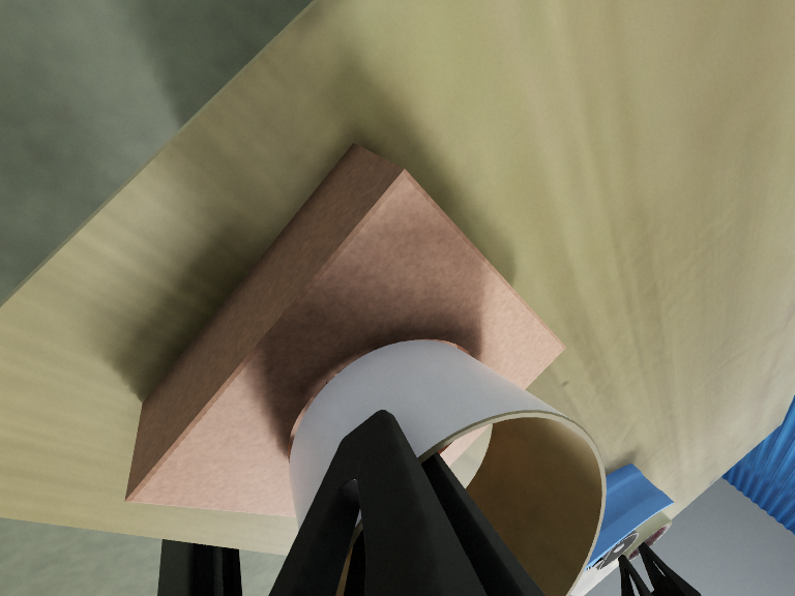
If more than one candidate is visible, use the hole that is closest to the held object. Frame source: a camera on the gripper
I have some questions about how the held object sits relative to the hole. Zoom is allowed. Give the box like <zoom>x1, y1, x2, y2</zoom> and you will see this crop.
<zoom>250, 226, 620, 596</zoom>
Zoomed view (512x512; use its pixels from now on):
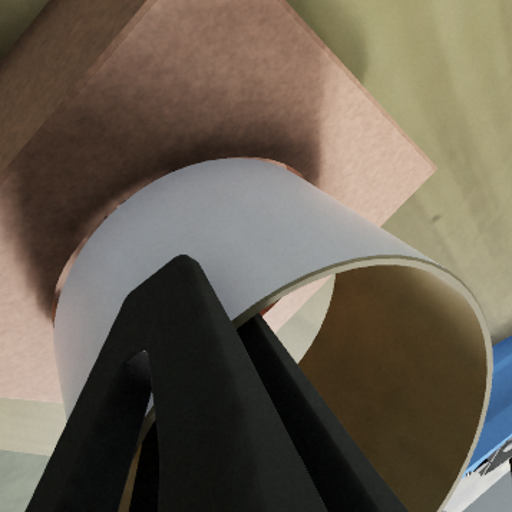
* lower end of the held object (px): [213, 305]
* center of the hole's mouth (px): [199, 274]
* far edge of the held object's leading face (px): [267, 399]
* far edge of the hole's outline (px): [232, 338]
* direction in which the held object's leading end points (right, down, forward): [-0.39, -0.22, 0.89]
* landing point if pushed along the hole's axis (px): [194, 268]

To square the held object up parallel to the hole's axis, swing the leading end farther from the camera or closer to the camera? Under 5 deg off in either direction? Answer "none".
closer

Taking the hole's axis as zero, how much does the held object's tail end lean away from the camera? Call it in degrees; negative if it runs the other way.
-17

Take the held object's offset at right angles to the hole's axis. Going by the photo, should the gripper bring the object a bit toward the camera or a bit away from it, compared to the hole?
A bit away from the camera, 3.9 mm.

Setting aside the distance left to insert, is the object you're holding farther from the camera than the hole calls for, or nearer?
Nearer

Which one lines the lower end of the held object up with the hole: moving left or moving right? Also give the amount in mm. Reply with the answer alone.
right, 0.4 mm

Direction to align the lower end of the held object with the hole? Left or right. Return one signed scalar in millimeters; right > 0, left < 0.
+0.4
